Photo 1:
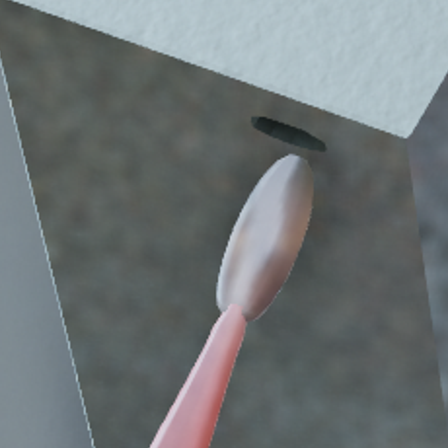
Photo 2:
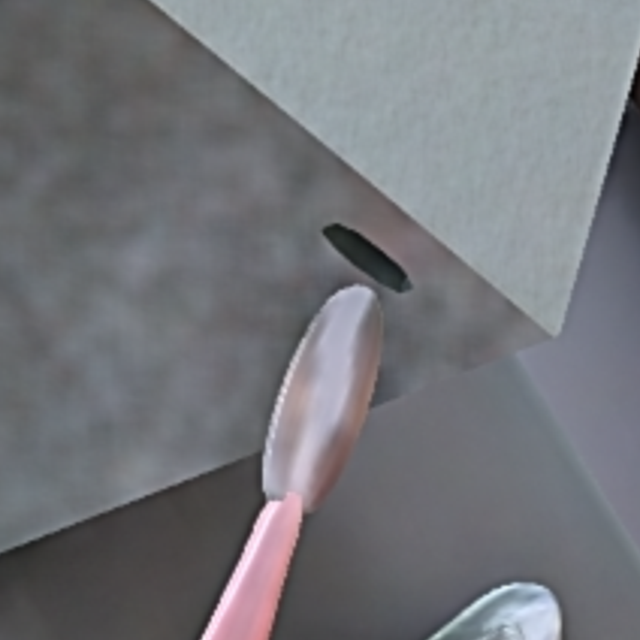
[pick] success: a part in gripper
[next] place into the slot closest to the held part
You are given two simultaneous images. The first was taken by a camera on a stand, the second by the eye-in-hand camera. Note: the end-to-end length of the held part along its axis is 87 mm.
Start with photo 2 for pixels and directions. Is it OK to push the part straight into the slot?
No. Swing the part's tail end 11 degrees closer to the camera, pivoting on its leading end. Shift the part 2.1 mm closer to the camera. Then slide it straight in.
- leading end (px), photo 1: (298, 159)
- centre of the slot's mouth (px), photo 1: (288, 134)
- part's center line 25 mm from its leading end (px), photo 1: (200, 400)
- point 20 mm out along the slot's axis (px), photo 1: (186, 302)
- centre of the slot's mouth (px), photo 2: (368, 258)
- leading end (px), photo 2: (364, 292)
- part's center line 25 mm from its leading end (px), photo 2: (241, 626)
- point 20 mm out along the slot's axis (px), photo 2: (279, 502)
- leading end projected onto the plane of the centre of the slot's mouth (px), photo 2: (369, 278)
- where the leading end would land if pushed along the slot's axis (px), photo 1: (304, 149)

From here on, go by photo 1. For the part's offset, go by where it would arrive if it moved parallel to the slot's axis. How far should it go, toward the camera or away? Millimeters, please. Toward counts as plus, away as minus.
+0.8 mm
